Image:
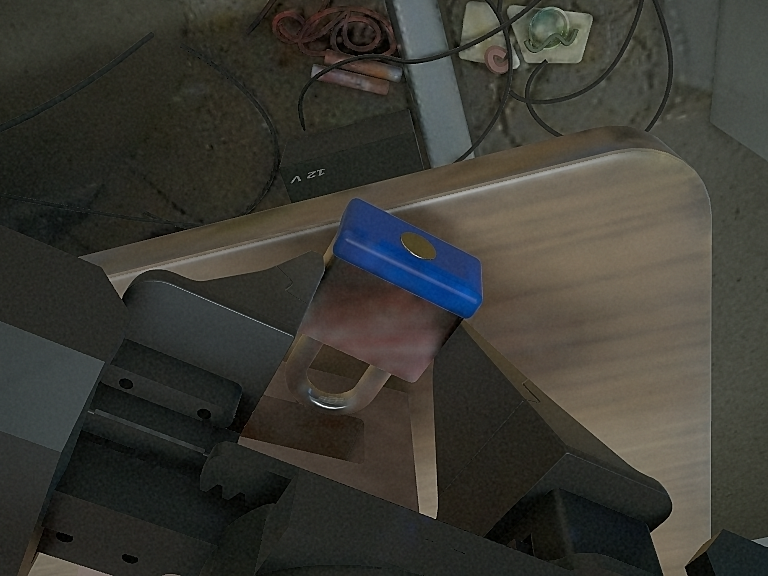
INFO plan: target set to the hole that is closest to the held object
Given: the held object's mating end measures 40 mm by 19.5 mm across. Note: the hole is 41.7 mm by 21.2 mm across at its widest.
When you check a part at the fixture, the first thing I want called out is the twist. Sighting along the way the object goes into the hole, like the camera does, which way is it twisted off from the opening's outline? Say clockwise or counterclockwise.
clockwise
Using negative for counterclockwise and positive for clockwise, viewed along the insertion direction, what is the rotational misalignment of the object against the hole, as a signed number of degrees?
+5°
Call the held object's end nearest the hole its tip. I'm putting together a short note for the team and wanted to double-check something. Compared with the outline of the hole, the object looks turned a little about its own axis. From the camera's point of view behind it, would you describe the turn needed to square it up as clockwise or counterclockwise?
Counterclockwise
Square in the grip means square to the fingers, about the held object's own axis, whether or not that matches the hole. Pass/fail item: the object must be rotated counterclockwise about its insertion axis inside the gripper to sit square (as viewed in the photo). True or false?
True
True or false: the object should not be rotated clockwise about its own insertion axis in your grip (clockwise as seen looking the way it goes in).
True
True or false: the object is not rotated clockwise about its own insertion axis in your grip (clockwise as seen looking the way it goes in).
False
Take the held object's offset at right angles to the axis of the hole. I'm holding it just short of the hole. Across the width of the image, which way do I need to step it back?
To the left.
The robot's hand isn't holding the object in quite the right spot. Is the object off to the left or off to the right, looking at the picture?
It's off to the right.
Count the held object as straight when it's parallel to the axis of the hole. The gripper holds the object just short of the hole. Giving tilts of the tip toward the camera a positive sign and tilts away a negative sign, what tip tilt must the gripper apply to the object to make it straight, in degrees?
+5°
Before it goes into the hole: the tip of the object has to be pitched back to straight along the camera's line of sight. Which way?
Toward the lens
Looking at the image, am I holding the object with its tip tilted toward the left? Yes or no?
Yes
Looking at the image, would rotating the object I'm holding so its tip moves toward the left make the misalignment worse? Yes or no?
Yes
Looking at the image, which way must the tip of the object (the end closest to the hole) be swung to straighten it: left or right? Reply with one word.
right
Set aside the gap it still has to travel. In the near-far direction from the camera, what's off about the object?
It's too far from the camera.
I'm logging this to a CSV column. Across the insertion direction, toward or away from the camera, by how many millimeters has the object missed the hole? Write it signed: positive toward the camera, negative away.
-5
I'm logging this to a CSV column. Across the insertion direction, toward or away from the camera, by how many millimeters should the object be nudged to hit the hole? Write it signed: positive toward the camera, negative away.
5
